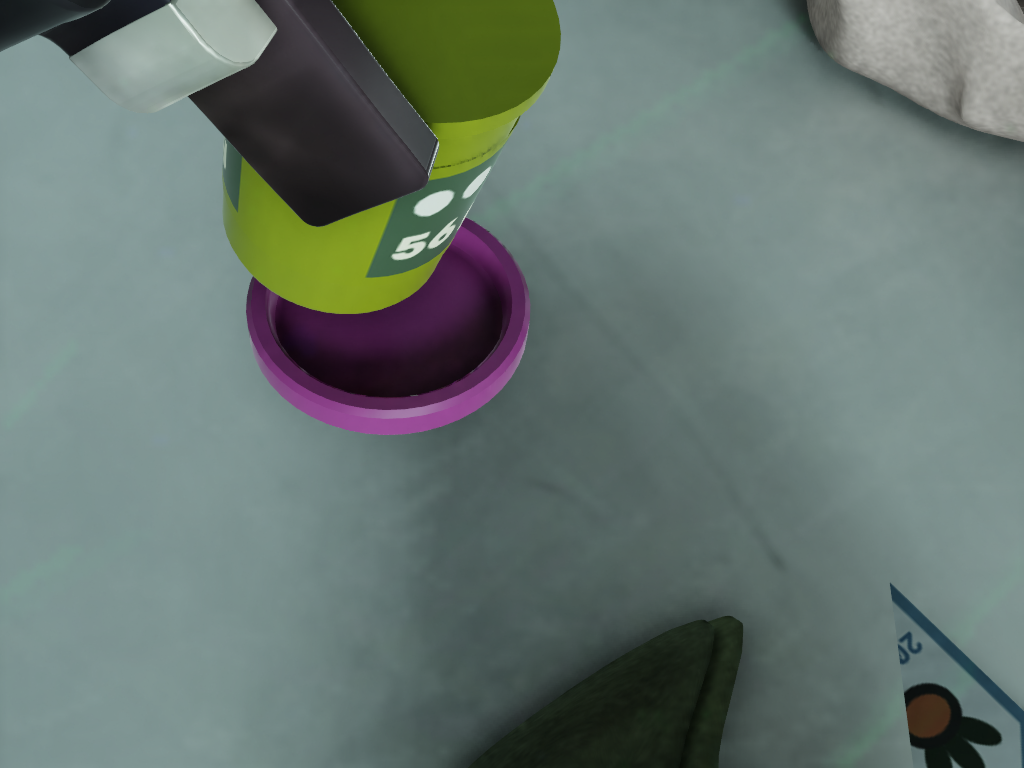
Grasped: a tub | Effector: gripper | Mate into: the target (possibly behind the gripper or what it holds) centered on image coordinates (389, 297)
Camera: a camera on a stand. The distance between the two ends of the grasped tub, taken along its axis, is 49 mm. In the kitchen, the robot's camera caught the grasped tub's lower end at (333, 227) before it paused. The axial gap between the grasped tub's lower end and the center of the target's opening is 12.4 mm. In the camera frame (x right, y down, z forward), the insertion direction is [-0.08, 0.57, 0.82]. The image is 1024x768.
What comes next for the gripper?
Tilt the tub's tail end 13° left and 4° to the far side, pivoting on its bottom. Move the tub 9.1 mm right and 5.7 mm to the near side. Then slide it straight in.
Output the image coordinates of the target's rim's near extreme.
(396, 396)
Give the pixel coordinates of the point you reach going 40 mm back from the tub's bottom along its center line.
(382, 53)
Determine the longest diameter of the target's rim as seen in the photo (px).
241 px
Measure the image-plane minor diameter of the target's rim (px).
185 px
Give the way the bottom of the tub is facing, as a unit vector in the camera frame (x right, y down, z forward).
[-0.30, 0.51, 0.81]
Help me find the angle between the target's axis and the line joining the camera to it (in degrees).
39°
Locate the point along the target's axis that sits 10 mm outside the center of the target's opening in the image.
(389, 260)
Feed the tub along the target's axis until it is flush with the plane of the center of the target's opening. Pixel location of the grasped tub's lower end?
(337, 274)
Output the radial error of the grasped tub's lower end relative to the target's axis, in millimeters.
10.7 mm
